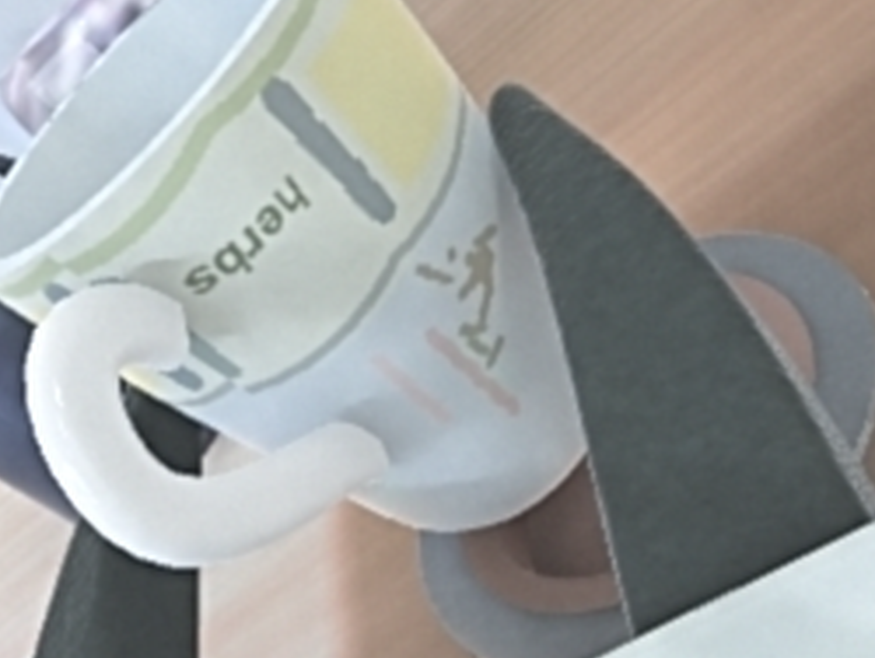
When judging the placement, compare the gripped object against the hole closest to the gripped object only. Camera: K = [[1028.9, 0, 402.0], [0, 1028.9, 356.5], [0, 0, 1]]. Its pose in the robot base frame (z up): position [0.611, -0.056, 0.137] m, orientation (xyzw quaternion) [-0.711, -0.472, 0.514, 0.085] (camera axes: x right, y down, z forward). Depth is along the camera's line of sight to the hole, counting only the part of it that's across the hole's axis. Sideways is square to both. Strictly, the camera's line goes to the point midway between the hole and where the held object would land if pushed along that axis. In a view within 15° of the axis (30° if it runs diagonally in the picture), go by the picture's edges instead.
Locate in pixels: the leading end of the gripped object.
[504, 418]
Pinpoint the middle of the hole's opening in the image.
[616, 428]
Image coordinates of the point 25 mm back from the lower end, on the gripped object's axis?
[418, 339]
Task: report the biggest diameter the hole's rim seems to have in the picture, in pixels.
342 px
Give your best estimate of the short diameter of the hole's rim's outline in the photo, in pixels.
217 px
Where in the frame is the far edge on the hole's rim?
[546, 366]
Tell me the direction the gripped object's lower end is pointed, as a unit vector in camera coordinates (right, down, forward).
[0.64, 0.57, 0.51]
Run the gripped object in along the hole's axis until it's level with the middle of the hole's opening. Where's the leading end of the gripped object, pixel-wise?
[519, 432]
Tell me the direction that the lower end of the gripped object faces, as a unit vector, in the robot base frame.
[-0.07, -0.01, -1.00]
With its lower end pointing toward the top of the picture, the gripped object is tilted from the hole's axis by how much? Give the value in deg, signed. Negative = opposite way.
1
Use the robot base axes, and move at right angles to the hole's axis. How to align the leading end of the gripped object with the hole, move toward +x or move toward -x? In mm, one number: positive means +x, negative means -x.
14
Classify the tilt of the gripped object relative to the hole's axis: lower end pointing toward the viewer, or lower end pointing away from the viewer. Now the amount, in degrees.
Away, 4 degrees
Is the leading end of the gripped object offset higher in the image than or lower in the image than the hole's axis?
Lower
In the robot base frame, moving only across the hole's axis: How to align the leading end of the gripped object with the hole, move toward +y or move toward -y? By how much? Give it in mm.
+y, 18 mm
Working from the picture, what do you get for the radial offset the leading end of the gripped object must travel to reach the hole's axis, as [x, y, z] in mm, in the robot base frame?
[13.7, 18.4, 0.0]
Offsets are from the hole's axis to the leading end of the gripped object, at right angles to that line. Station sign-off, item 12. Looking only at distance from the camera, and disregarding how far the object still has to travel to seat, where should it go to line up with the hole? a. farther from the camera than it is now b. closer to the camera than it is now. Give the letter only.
b
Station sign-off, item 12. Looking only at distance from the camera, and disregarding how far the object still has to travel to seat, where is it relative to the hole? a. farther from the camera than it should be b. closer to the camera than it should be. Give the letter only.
a
